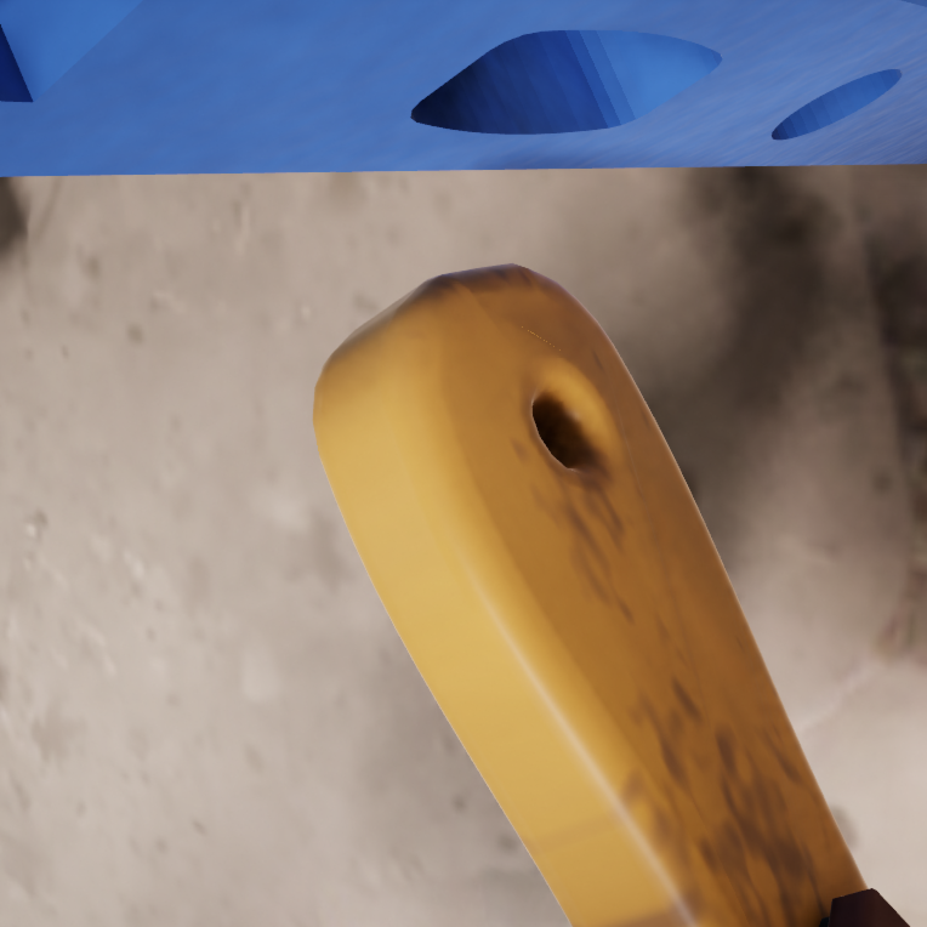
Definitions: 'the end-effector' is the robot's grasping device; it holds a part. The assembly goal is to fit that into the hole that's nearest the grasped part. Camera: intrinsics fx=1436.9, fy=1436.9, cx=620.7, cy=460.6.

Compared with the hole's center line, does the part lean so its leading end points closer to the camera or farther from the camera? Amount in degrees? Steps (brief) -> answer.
Leading end at [428, 297]
50 mm back along its center line: [666, 781]
If it were straight, that would be at [644, 792]
The difference has a component of 0.6 px farther from the camera
At about 1.94 px/mm, that's 0.6 / 1.94 = 0.3 mm
Its back end leans asin(0.3 / 50) = 0° that way
=> 0°

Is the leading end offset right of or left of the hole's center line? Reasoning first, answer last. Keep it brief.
Leading end at [428, 297], hole at [579, 86]
Gap along the axis ≈ 11.7 mm
Pushed straight in, it lands at [378, 184]
Its miss has a component of 223.5 px left
Scale that way ≈ 10.76 px/mm
Offset = 223.5 / 10.76 = 20.8 mm
=> left

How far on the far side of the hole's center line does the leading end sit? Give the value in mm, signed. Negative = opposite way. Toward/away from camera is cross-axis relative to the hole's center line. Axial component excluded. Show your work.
Leading end at [428, 297], hole at [579, 86]
Gap along the axis ≈ 11.7 mm
Pushed straight in, it lands at [378, 184]
Its miss has a component of 9.1 px farther from the camera
Scale that way ≈ 3.22 px/mm
Offset = 9.1 / 3.22 = 2.8 mm
=> 2.8
